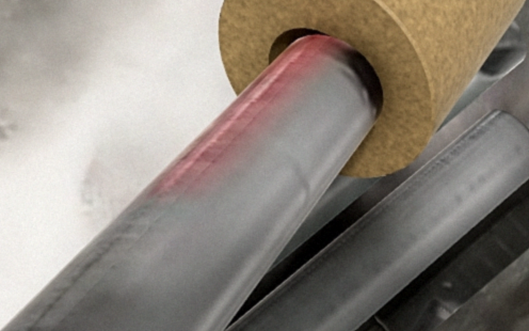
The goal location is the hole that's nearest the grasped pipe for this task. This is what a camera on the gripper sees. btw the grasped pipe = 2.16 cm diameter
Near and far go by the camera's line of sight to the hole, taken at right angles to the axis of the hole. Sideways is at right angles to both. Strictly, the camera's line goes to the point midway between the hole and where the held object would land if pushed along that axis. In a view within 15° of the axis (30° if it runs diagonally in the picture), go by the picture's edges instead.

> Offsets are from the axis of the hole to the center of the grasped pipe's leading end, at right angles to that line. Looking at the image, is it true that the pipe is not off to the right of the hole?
No
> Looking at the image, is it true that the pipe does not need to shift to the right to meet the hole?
Yes
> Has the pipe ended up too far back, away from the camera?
No
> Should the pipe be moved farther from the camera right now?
Yes
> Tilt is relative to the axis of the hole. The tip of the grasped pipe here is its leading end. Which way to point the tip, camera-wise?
Toward the camera.
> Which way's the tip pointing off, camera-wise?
Away from the camera.
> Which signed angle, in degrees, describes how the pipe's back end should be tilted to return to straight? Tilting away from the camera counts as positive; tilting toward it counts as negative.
+4°
